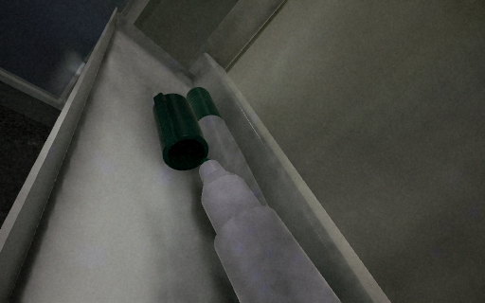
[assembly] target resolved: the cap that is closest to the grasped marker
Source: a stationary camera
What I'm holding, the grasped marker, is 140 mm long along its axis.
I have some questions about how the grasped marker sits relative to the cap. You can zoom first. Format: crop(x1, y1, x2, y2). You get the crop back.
crop(70, 40, 280, 250)
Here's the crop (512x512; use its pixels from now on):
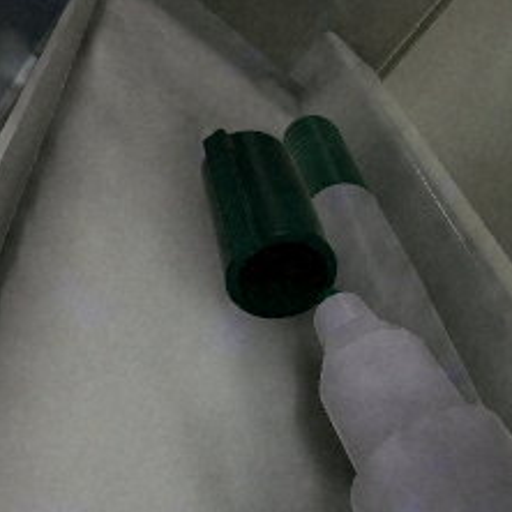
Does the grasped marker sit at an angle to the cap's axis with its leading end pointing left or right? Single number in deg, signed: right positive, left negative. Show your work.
Leading end at (327, 294)
30 mm back along its center line: (428, 465)
If it were straight, that would be at (401, 480)
The difference has a component of 30.4 px right
At about 9.74 px/mm, that's 30.4 / 9.74 = 3.1 mm
Its rear end leans asin(3.1 / 30) = 6° that way, so its leading end points left
=> -6
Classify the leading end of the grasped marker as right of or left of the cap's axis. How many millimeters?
right, 5.0 mm
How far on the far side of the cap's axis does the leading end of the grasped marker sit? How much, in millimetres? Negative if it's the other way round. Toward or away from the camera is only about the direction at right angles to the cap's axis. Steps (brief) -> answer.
Leading end at (327, 294), cap at (284, 278)
Gap along the axis ≈ 13.0 mm
Pushed straight in, it lands at (305, 239)
Its miss has a component of 29.8 px towards the camera
Scale that way ≈ 5.08 px/mm
Offset = 29.8 / 5.08 = 5.9 mm
=> -5.9
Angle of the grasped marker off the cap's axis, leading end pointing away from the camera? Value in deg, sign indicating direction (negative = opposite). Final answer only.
1
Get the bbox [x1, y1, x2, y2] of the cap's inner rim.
[237, 241, 327, 312]
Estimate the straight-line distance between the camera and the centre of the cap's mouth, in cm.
10.2 cm
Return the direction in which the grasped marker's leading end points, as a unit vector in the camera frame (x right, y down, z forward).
[-0.45, -0.56, 0.70]
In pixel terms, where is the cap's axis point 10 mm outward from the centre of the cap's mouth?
(298, 321)
